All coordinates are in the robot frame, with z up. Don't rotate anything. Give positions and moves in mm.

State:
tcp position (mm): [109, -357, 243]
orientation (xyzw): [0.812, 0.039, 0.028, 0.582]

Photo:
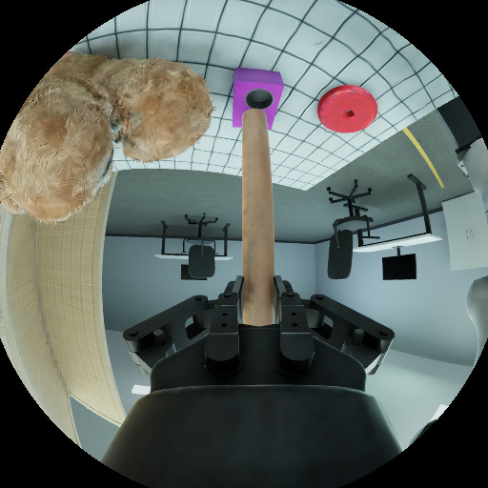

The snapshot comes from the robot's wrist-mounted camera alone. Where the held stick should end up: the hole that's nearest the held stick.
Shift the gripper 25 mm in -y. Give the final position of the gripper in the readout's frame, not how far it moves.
[109, -382, 243]
